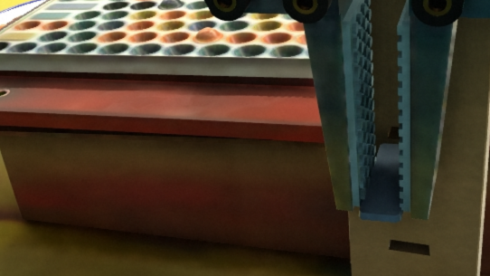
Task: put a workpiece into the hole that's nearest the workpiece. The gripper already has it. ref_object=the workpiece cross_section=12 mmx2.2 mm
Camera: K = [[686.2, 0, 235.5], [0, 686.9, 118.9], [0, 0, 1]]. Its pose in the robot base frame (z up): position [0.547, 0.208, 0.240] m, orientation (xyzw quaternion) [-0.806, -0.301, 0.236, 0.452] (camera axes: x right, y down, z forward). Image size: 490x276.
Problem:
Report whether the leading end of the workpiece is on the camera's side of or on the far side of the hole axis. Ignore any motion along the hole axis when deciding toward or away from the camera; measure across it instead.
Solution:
far side
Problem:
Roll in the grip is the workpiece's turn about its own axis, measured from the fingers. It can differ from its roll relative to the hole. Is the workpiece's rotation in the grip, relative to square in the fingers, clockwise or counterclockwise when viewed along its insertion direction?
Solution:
Counterclockwise
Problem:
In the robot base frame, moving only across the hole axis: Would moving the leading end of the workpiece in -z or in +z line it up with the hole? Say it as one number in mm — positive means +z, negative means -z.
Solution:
1.9
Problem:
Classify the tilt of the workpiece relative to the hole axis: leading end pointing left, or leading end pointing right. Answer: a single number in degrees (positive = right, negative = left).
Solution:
-1.8
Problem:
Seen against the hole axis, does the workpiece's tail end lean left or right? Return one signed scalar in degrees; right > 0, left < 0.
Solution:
1.8
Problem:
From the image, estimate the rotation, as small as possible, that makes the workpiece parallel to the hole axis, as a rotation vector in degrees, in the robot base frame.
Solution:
[-5, -2, -1]
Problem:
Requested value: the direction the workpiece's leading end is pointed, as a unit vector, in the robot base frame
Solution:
[-0.40, 0.91, 0.09]
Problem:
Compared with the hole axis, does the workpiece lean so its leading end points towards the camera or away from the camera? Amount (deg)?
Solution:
towards, 4.7°
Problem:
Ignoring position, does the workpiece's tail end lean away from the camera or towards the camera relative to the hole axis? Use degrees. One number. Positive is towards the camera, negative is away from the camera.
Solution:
-4.7
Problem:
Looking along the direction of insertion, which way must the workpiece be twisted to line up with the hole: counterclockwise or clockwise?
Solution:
clockwise
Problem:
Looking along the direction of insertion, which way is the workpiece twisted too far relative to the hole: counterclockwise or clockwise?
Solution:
counterclockwise
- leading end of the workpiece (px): (398, 146)
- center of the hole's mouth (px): (410, 134)
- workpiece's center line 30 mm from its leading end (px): (381, 207)
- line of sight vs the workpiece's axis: 37.5°
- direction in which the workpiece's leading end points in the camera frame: [0.34, -0.56, 0.76]
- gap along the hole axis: 4.7 mm
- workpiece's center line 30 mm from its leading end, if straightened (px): (380, 200)
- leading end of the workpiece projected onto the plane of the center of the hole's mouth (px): (401, 138)
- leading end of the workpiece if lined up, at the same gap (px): (407, 141)
